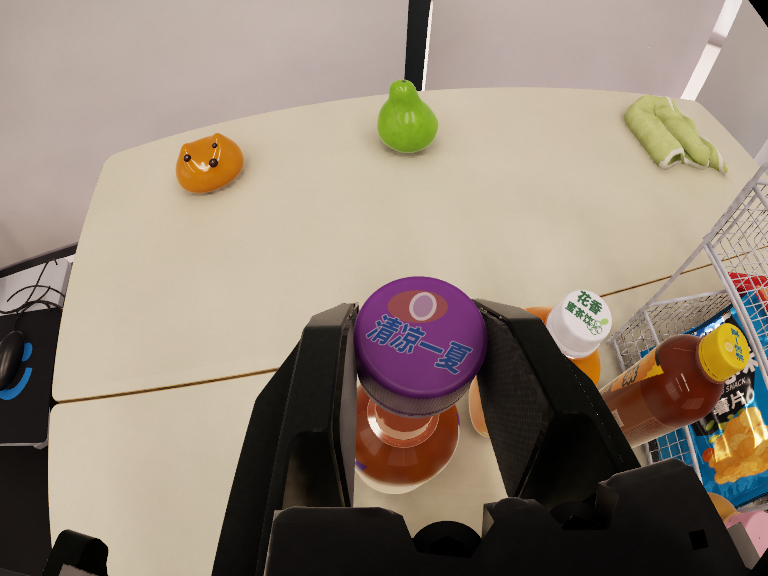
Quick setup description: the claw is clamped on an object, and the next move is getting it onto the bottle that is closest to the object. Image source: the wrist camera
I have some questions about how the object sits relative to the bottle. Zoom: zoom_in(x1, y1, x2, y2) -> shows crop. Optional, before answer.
zoom_in(290, 290, 530, 530)
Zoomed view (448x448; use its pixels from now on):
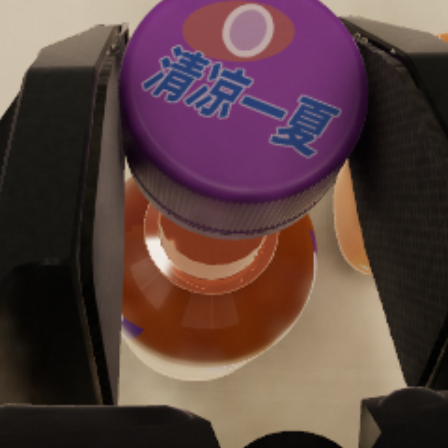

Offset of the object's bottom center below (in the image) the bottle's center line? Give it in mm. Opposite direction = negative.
6

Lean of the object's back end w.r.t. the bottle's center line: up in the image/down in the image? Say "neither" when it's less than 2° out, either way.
neither

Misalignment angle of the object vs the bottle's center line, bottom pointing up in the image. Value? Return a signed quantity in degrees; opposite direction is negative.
0.5

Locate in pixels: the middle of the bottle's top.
[215, 209]

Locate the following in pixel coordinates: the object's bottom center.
[233, 134]

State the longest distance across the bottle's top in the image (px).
114 px

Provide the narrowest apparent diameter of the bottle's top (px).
108 px

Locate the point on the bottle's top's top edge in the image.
[214, 155]

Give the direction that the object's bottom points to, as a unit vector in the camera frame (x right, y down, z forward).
[-0.01, 0.53, 0.85]

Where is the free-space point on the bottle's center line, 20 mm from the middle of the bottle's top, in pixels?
[220, 180]

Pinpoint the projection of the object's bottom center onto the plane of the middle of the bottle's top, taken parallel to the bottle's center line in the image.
[212, 237]
